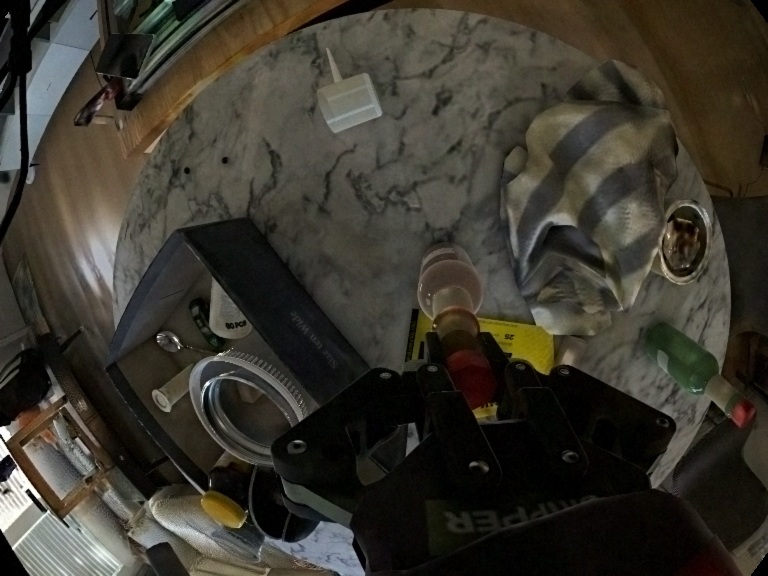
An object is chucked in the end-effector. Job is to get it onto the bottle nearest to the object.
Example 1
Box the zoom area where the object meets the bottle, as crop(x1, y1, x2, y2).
crop(410, 300, 530, 420)
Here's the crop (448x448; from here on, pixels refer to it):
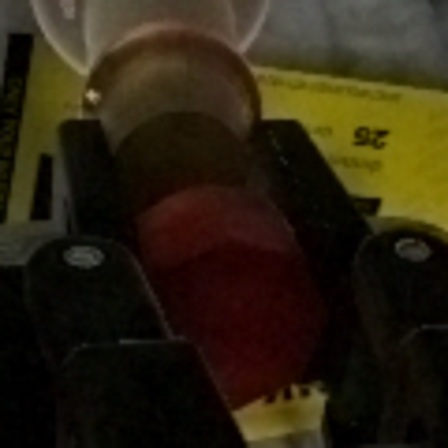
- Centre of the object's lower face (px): (205, 269)
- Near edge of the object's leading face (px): (194, 186)
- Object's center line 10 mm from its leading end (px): (221, 310)
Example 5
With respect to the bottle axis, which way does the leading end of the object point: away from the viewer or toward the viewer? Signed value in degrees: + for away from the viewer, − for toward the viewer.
0
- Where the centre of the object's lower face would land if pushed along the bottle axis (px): (200, 233)
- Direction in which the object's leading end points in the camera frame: [0.04, -0.26, 0.97]
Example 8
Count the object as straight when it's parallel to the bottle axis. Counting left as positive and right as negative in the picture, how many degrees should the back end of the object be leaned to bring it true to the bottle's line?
7°
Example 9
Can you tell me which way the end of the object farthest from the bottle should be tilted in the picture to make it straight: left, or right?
Left
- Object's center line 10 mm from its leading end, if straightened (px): (211, 313)
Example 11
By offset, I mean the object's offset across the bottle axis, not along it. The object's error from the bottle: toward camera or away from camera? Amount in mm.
Away from camera, 9.1 mm.
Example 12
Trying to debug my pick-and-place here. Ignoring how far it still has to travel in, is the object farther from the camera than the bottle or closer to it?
Farther
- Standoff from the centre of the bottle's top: 8.9 mm
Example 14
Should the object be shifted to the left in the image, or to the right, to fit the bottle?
It should be shifted to the left.
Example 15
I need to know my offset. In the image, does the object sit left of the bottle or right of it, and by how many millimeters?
Right of it, 1.7 mm
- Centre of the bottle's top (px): (179, 175)
